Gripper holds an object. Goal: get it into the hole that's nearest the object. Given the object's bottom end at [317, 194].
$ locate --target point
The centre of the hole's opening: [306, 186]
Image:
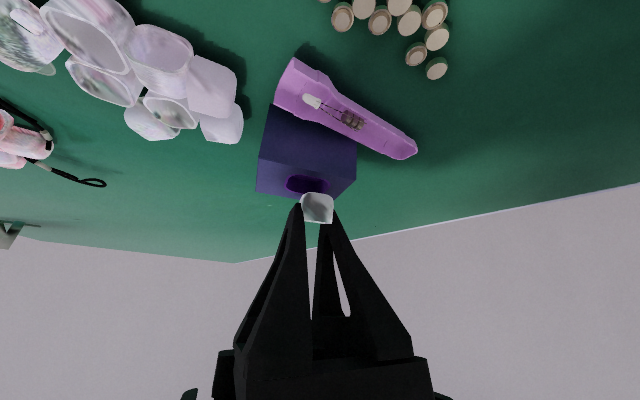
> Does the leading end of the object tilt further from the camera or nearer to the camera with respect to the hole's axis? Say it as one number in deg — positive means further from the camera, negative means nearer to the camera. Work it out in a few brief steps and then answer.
If it were straight, the object would be seen about 66° from end-on
It's seen about 80° from end-on
Its back end leans 80 - 66 = 14° further from the camera, so its leading end points nearer to the camera
Answer: -14
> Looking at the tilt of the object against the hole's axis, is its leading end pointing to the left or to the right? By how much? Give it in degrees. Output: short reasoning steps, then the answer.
Leading end at [317, 194]
10 mm back along its center line: [315, 211]
If it were straight, that would be at [316, 210]
The difference has a component of 0.7 px to the left
At about 1.67 px/mm, that's 0.7 / 1.67 = 0.4 mm
Its back end leans asin(0.4 / 10) = 2° that way, so its leading end points to the right
Answer: right, 2°
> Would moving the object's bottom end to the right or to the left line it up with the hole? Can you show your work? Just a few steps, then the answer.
Leading end at [317, 194], hole at [306, 186]
Gap along the axis ≈ 2.4 mm
Pushed straight in, it lands at [317, 191]
Its miss has a component of 11.5 px to the right
Scale that way ≈ 1.66 px/mm
Offset = 11.5 / 1.66 = 6.9 mm
Answer: left
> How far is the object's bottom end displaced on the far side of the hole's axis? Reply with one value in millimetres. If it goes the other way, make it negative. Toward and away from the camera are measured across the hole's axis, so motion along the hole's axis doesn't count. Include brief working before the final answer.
Leading end at [317, 194], hole at [306, 186]
Gap along the axis ≈ 2.4 mm
Pushed straight in, it lands at [317, 191]
Its miss has a component of 4.4 px further from the camera
Scale that way ≈ 0.71 px/mm
Offset = 4.4 / 0.71 = 6.2 mm
Answer: 6.2
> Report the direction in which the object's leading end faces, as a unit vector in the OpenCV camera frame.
[0.13, -0.98, 0.16]
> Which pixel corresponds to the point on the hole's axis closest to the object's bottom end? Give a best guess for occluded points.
[306, 189]
